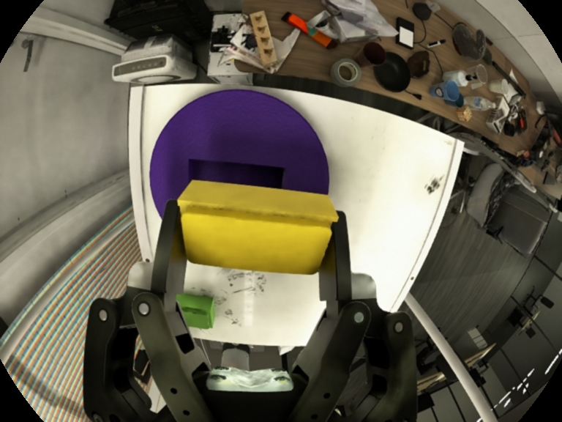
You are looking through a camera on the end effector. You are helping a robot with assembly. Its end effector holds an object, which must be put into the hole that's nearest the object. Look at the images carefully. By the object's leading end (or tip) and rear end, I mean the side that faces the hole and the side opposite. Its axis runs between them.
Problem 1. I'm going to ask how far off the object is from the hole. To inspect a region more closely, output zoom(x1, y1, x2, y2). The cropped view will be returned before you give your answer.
zoom(150, 80, 420, 350)
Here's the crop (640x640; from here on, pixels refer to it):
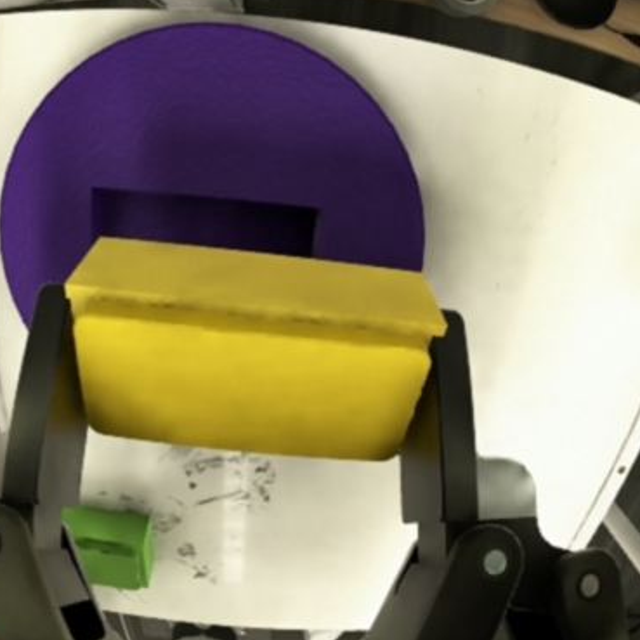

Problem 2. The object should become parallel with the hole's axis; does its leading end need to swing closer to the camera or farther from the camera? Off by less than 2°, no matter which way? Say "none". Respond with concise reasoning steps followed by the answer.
If it were straight, the object would be seen about 25° from end-on
It's seen about 33° from end-on
Its rear end leans 33 - 25 = 8° farther from the camera, so its leading end points closer to the camera
Answer: farther

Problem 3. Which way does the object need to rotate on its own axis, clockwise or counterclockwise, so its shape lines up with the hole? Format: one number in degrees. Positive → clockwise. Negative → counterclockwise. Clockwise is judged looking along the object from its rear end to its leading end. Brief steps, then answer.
Across its leading end, its midline runs from (103, 306) to (403, 338)
Matched to the hole, that would run from (103, 307) to (404, 337)
So it's rolled about 1° clockwise
Answer: -1

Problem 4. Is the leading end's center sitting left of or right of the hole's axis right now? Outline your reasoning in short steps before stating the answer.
Leading end at (253, 322), hole at (199, 254)
Gap along the axis ≈ 46.2 mm
Pushed straight in, it lands at (261, 254)
Its miss has a component of 59.2 px right
Scale that way ≈ 3.46 px/mm
Offset = 59.2 / 3.46 = 17.1 mm
Answer: right
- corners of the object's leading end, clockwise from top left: (99, 236), (422, 272), (386, 395), (108, 366)
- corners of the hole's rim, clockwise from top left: (91, 187), (322, 208), (306, 320), (92, 298)
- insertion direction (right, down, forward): [-0.05, -0.40, 0.91]
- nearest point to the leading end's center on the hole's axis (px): (167, 322)
